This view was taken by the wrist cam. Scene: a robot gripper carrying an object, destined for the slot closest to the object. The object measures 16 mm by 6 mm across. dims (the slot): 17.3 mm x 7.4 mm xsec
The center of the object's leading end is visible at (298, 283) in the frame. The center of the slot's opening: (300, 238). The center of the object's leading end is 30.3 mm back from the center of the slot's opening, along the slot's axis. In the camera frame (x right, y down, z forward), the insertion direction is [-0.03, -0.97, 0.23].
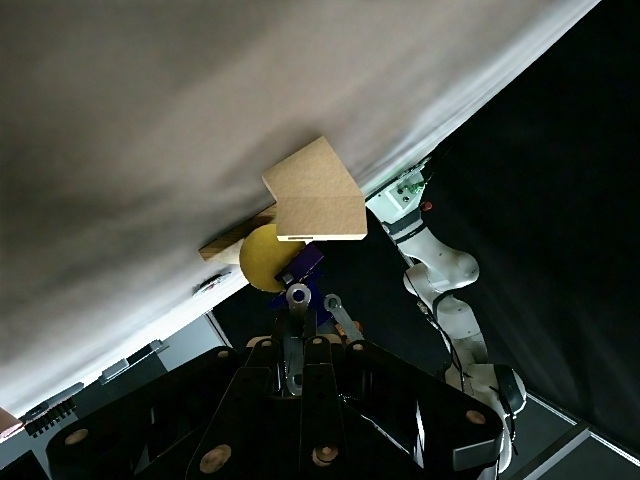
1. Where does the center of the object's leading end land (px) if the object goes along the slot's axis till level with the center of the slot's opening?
(298, 239)
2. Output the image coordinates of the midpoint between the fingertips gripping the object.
(298, 325)
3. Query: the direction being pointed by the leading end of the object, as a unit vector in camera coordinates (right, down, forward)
[-0.03, -0.98, 0.20]
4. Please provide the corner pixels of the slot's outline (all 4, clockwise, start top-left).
(287, 237), (313, 236), (312, 239), (287, 239)
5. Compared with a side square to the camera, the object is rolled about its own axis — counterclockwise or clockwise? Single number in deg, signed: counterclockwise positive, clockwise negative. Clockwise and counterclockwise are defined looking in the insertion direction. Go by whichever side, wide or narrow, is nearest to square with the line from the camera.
5.5
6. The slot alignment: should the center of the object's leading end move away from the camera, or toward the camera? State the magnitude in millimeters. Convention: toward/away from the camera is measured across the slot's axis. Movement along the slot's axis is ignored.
Unclear from this view: probably between 6.0 mm toward and 7.0 mm away. I'd look again from closer, or from another side.
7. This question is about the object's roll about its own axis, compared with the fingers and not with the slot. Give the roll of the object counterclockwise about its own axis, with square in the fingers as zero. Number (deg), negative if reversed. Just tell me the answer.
1.9
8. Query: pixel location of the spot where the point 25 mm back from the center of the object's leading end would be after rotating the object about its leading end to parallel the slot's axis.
(299, 322)
